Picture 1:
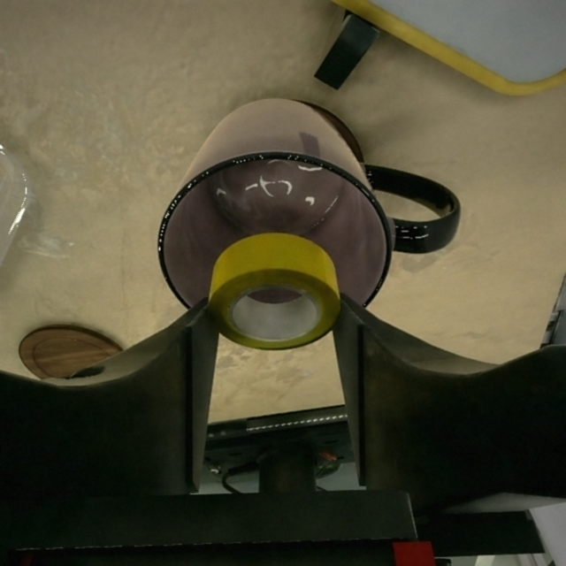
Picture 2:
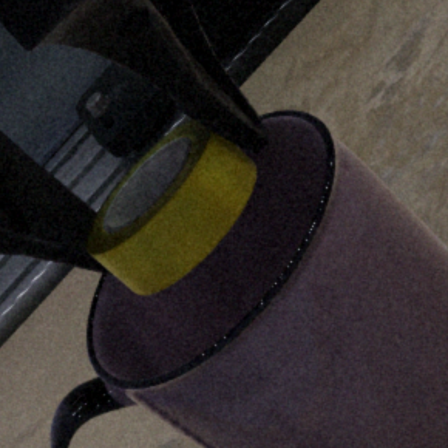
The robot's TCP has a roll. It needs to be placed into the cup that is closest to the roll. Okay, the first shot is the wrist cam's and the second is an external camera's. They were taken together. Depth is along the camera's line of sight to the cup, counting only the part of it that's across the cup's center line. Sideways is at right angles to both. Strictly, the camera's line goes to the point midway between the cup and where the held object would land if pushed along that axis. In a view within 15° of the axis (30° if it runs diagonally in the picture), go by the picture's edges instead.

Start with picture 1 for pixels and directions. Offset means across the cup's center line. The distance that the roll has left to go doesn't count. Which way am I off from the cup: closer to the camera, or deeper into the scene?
Deeper into the scene.

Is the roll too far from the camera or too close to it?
Too far from the camera, by 3.5 mm.

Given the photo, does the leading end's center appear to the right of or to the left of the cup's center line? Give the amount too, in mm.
0.4 mm left

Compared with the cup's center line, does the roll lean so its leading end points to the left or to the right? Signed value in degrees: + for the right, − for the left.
-1

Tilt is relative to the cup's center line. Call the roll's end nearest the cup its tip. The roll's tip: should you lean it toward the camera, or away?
away

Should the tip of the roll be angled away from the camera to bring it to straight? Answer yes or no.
yes

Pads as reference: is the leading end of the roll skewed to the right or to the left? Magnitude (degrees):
0 deg
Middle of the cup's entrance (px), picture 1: [275, 265]
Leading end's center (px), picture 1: [274, 279]
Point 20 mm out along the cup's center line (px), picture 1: [275, 299]
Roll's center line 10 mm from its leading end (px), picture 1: [274, 299]
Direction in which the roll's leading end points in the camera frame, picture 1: [-0.02, -0.74, 0.68]
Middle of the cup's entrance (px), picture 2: [205, 245]
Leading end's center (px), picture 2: [193, 226]
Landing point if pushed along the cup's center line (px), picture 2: [205, 237]
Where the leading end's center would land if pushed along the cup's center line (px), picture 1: [274, 272]

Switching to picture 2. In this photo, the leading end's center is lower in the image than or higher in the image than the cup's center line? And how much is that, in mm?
1.6 mm higher
